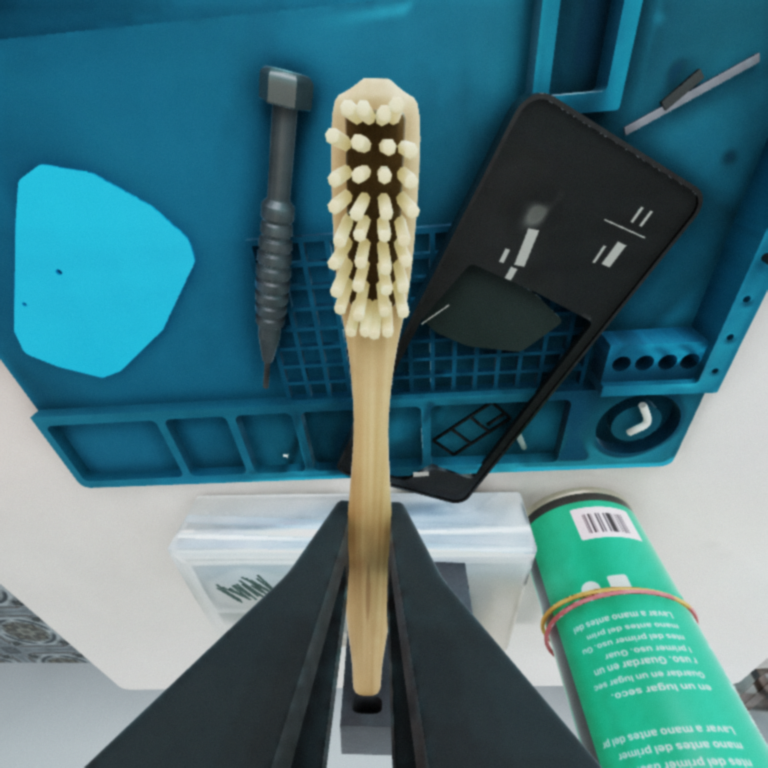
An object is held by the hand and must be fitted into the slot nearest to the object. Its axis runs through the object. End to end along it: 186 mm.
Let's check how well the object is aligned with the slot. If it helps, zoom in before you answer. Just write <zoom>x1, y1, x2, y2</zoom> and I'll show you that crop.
<zoom>320, 620, 430, 730</zoom>
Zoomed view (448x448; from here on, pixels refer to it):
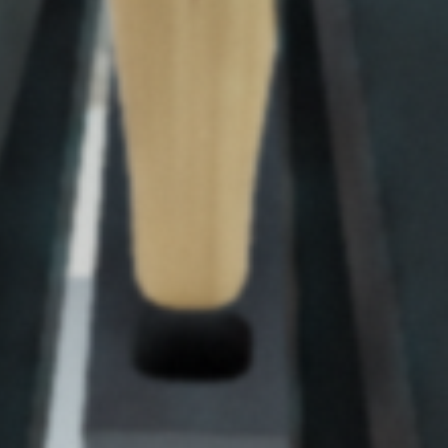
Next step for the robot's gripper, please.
Shift the object 2 mm nearer to the camera. Then slide it straight in.
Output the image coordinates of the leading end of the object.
[190, 293]
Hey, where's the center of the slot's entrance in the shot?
[191, 345]
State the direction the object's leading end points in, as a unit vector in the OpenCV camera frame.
[-0.03, 0.82, 0.58]
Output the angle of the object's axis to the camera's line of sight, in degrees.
18°
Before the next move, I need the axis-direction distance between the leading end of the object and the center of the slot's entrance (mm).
6 mm
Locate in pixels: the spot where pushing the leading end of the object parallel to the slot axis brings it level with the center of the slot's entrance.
[189, 316]
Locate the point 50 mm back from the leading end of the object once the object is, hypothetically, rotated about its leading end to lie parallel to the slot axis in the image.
[204, 46]
